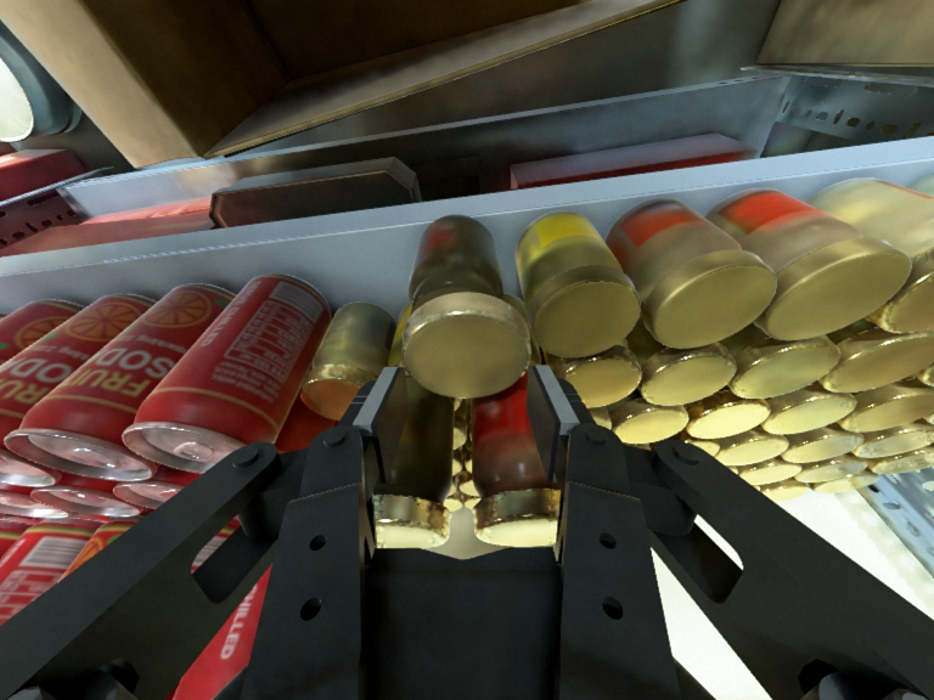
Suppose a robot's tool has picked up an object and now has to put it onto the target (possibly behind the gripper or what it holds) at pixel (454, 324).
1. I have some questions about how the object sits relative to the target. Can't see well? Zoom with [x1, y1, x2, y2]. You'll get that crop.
[350, 210, 590, 450]
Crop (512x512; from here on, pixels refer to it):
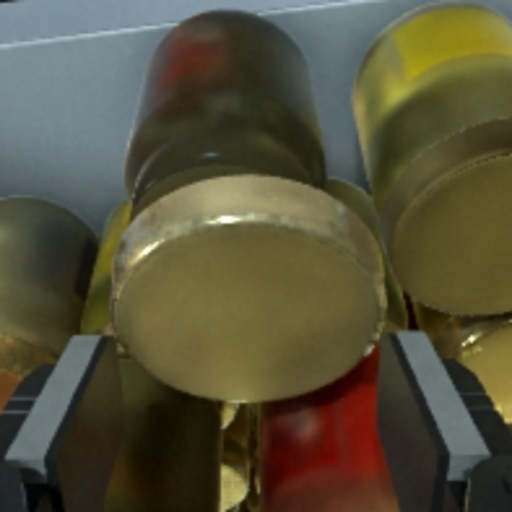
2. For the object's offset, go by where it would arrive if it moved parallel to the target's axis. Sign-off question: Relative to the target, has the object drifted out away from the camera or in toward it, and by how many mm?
In toward the camera, 9.8 mm
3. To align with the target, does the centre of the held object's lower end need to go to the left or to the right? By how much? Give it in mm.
5.2 mm left
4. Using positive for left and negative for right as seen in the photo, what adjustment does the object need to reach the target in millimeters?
+5.2 mm
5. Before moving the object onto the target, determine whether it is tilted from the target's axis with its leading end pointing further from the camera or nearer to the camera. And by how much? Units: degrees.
0°
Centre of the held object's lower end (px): (247, 284)
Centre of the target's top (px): (223, 245)
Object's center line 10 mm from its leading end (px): (247, 323)
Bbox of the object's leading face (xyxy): [113, 172, 382, 367]
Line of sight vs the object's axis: 45°
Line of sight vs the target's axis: 41°
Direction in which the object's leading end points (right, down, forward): [-0.01, -0.72, 0.70]
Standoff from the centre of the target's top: 22.5 mm
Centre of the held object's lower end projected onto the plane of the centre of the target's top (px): (247, 211)
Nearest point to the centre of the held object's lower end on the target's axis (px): (220, 318)
